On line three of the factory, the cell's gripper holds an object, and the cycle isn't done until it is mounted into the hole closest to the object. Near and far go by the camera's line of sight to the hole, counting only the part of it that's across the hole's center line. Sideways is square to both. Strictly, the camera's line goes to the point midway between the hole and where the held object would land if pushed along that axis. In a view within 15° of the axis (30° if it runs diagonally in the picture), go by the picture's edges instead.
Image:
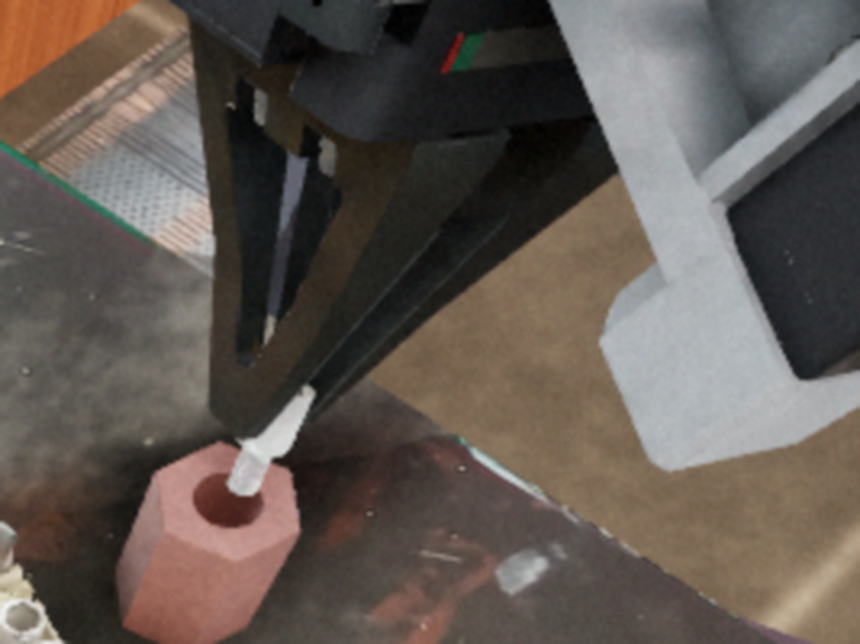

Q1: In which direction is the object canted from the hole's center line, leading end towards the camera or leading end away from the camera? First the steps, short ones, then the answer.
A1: If it were straight, the object would be seen about 46° from end-on
It's seen about 64° from end-on
Its top leans 64 - 46 = 18° away from the camera, so its leading end points towards the camera
Answer: towards
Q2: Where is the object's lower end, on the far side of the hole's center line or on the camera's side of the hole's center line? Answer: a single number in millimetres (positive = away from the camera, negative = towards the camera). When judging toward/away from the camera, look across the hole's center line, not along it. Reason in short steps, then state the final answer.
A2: Leading end at [241, 488], hole at [227, 500]
Gap along the axis ≈ 8.0 mm
Pushed straight in, it lands at [229, 512]
Its miss has a component of 10.9 px towards the camera
Scale that way ≈ 3.24 px/mm
Offset = 10.9 / 3.24 = 3.4 mm
Answer: -3.4
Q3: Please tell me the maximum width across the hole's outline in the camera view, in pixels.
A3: 72
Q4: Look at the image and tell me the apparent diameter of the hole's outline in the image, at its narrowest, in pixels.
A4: 54
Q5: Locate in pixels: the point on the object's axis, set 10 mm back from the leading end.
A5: [259, 448]
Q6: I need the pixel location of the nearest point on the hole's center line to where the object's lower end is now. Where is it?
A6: [239, 476]
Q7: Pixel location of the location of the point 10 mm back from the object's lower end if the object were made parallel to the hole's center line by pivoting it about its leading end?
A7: [256, 456]
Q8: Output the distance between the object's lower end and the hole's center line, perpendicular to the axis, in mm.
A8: 3.7
